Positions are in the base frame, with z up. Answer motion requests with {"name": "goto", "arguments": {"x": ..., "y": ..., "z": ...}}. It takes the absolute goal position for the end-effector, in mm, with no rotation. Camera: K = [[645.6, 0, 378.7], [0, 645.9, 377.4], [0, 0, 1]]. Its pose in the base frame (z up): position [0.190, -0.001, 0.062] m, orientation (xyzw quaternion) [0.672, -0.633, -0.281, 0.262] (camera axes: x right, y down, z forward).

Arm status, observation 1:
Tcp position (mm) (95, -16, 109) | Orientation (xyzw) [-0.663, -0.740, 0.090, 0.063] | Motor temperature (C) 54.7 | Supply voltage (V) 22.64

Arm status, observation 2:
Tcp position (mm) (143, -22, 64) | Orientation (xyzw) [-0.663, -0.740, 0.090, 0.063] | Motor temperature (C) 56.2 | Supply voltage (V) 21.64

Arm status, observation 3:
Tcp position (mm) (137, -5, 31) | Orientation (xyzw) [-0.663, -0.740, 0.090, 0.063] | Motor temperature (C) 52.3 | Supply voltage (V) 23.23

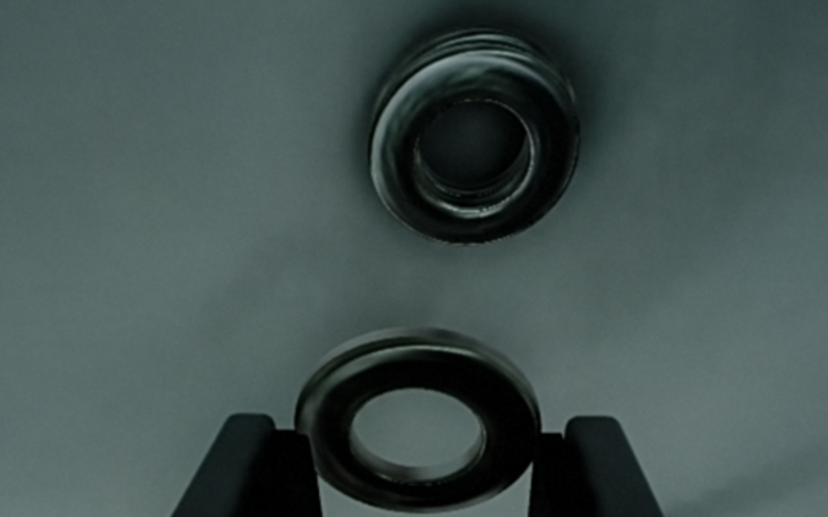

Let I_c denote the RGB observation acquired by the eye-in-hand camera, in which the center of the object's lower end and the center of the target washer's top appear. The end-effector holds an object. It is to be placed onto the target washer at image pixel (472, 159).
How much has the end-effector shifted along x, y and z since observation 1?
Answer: (42, 11, -78)
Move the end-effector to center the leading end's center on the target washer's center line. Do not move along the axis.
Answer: {"name": "goto", "arguments": {"x": 149, "y": -9, "z": 31}}
